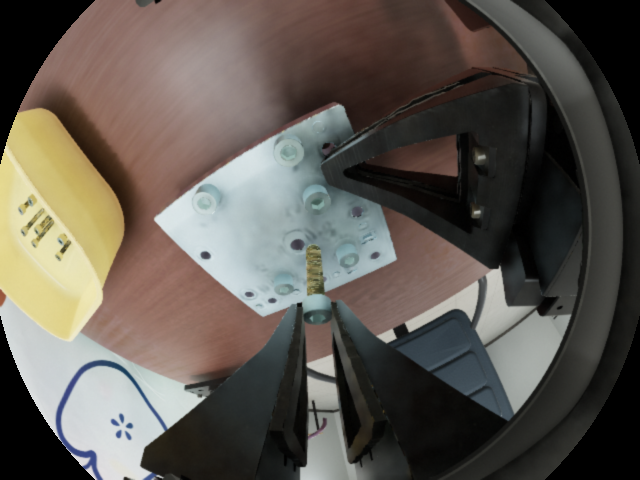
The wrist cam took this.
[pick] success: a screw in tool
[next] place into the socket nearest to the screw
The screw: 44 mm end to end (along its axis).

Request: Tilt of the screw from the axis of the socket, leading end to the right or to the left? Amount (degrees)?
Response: right, 6.3°
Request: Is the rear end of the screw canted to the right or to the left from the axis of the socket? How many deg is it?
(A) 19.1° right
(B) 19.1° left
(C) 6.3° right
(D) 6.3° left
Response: D
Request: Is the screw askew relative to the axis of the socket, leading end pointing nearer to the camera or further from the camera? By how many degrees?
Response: further, 1.1°
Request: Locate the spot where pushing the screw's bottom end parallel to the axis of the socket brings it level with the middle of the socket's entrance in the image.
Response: (311, 239)
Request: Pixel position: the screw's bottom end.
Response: (313, 248)
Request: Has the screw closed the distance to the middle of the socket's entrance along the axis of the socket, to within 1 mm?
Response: no
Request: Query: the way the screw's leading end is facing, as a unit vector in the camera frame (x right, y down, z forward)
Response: [-0.06, -0.63, 0.78]
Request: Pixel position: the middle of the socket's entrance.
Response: (297, 245)
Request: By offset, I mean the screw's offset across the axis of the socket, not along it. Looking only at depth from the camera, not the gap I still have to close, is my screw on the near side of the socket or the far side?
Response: It's on the near side.
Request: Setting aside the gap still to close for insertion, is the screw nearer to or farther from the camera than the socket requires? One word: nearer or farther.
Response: nearer
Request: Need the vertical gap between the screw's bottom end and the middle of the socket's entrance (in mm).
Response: 7.7 mm
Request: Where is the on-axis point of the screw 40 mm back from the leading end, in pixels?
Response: (317, 311)
